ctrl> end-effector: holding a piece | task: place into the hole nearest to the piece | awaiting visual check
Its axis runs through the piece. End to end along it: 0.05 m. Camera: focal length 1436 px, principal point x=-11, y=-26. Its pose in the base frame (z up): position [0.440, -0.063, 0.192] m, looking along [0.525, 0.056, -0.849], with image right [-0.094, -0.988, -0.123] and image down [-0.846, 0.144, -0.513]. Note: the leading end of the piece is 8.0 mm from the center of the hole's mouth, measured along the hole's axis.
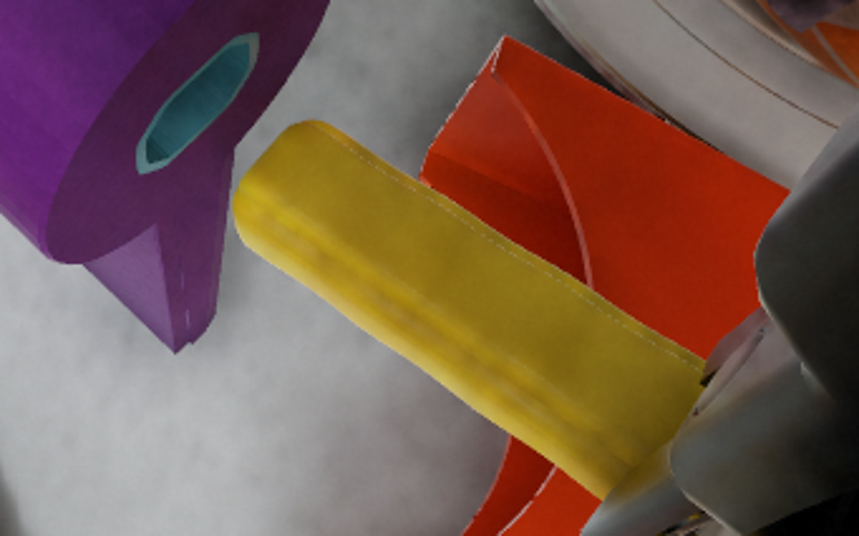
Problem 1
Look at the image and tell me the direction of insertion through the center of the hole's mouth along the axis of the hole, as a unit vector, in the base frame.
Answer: [0.80, 0.61, 0.00]
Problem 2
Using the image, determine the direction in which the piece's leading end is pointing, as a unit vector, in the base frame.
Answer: [0.75, 0.65, -0.15]
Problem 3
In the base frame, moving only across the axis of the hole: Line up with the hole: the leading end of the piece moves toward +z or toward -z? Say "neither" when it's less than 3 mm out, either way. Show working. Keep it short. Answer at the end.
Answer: Move toward the bottom of the picture ≈ -0.6 mm, along [-0.57, 0.75, -0.33]
Move further from the camera ≈ -2.2 mm, along [0.20, -0.26, -0.94]
z: -0.6 × -0.33 + -2.2 × -0.94 = 2.3 mm
So: neither
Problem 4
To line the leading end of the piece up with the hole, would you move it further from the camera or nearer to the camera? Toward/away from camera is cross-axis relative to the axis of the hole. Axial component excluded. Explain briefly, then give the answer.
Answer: Leading end at x=264, y=169, hole at x=198, y=103
Gap along the axis ≈ 8.0 mm
Pushed straight in, it lands at x=199, y=113
Its miss has a component of 7.1 px further from the camera
Scale that way ≈ 3.25 px/mm
Offset = 7.1 / 3.25 = 2.2 mm
So: Nearer
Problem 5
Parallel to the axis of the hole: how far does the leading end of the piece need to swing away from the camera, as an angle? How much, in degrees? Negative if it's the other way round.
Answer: -7
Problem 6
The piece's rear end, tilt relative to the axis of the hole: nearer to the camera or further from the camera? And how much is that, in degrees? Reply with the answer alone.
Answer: Nearer, 7°
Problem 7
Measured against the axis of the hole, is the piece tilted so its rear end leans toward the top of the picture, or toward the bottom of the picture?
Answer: Up
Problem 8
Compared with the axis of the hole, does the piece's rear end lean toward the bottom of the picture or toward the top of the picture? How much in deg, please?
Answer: Up, 6°
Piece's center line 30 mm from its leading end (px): x=569, y=373
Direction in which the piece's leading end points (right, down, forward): [-0.69, -0.46, 0.56]
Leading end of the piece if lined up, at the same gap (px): x=264, y=159
